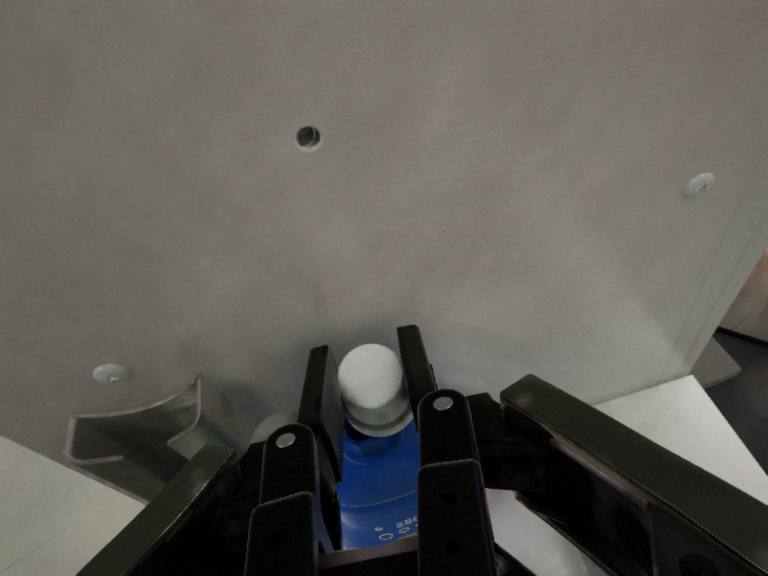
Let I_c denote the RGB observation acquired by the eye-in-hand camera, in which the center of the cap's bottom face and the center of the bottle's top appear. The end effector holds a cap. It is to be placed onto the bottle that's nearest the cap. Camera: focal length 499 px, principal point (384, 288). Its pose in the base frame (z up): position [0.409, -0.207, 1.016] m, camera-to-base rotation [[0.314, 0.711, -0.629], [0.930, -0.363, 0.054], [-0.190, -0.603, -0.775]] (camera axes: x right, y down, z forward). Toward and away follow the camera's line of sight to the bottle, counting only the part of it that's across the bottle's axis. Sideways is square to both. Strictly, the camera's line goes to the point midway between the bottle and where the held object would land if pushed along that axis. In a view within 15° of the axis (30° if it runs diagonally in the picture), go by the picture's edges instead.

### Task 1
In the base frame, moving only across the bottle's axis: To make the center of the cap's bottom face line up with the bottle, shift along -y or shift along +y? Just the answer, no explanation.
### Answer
-y

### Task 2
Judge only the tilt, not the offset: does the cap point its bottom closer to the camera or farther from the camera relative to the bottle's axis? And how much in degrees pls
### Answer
farther, 9 deg

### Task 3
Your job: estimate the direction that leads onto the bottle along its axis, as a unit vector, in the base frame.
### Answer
[0.00, 0.00, -1.00]

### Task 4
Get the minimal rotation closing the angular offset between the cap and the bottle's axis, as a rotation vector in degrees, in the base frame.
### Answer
[0, -9, 0]

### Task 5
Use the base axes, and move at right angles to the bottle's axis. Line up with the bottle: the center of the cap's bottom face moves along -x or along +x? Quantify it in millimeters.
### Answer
-x, 1 mm

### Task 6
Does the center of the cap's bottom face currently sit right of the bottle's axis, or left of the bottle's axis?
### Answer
right

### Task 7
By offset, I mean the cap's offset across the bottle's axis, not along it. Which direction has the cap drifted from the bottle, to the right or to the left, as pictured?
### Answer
It has drifted to the right.
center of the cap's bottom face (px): (379, 398)
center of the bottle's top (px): (362, 417)
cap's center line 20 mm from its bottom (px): (370, 377)
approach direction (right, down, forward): [0.19, 0.60, 0.78]
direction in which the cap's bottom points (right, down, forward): [0.13, 0.48, 0.87]
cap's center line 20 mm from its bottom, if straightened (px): (366, 368)
